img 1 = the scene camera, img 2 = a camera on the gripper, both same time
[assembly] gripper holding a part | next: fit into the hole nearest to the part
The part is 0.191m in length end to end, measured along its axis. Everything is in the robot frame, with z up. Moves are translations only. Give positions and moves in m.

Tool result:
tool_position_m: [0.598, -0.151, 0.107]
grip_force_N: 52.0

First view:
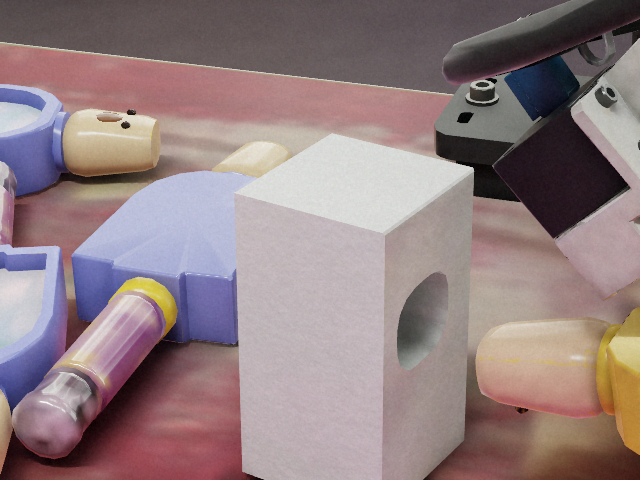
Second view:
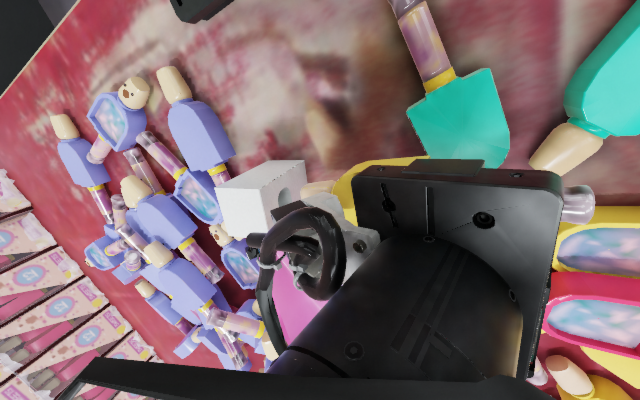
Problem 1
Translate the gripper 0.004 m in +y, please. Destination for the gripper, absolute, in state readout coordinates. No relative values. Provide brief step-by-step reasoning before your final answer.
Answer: Now at [0.598, -0.151, 0.107]
Move by [0.000, 0.004, 0.000]
x: 0.598 + 0.000 = 0.598
y: -0.151 + 0.004 = -0.147
z: 0.107 + 0.000 = 0.107
Final answer: [0.598, -0.147, 0.107]
